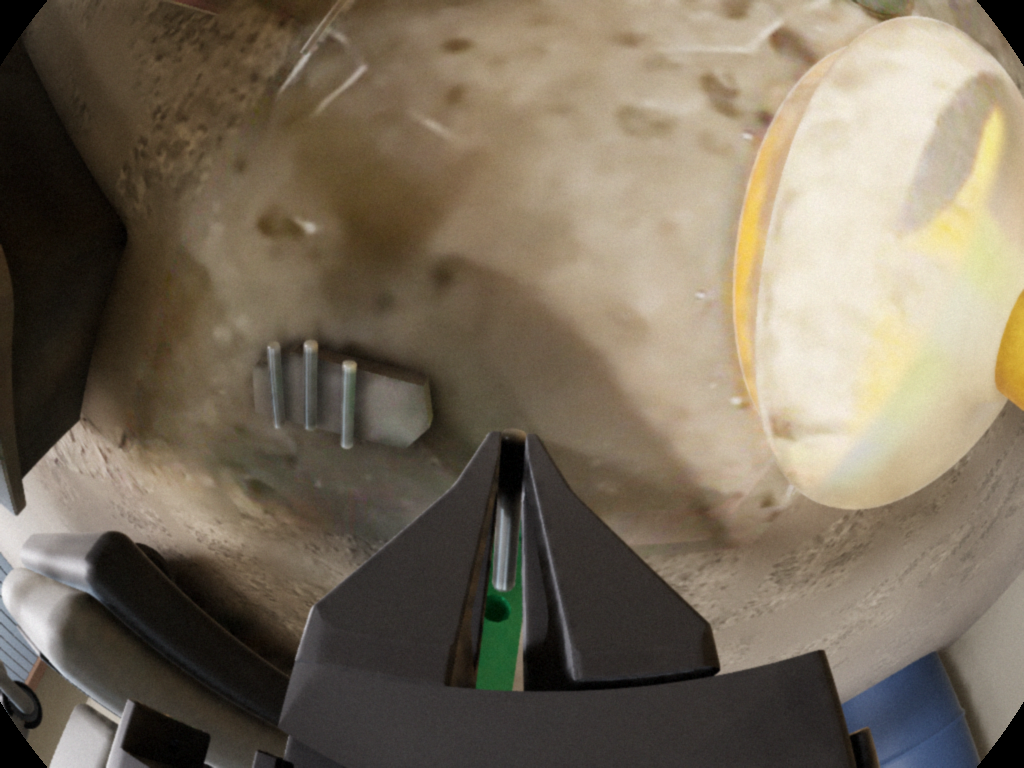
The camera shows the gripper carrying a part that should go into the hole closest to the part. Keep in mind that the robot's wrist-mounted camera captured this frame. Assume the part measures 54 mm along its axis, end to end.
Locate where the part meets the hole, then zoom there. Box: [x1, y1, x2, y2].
[430, 500, 570, 640]
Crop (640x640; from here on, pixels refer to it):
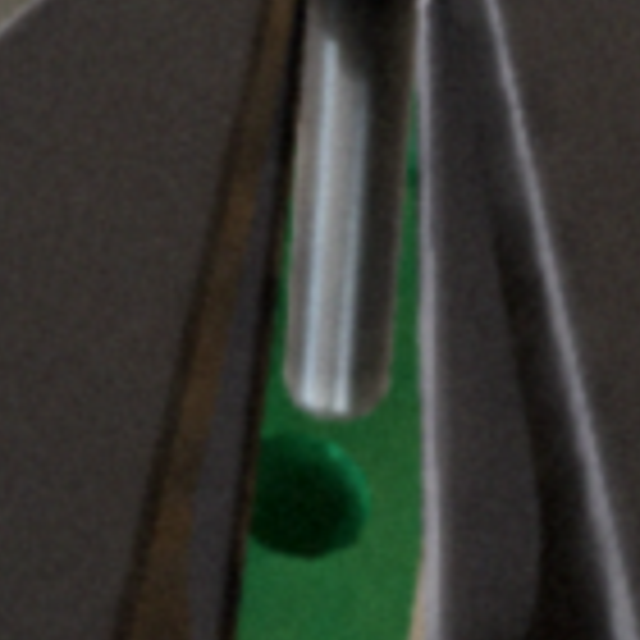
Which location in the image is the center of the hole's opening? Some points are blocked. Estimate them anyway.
[299, 494]
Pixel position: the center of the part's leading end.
[335, 399]
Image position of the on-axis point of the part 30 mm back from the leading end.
[360, 36]
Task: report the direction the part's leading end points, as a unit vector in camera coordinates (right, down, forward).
[-0.06, 0.98, 0.17]
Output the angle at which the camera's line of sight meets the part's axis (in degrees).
52 deg
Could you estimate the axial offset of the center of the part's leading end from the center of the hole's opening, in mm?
15 mm
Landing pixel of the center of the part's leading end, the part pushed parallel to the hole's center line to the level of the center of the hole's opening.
[291, 495]
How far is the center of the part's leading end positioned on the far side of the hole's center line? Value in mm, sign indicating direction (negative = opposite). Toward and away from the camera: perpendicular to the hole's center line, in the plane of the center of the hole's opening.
0
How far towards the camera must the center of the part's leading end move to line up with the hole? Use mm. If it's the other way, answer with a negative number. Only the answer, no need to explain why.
0
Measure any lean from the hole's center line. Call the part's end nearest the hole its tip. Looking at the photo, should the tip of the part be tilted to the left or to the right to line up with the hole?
To the left.
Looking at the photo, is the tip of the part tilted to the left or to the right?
To the right.
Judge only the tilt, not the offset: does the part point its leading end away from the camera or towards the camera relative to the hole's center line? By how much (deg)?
towards, 16 deg
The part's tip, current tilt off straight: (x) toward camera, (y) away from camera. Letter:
x
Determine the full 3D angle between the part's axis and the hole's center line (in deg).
22 deg
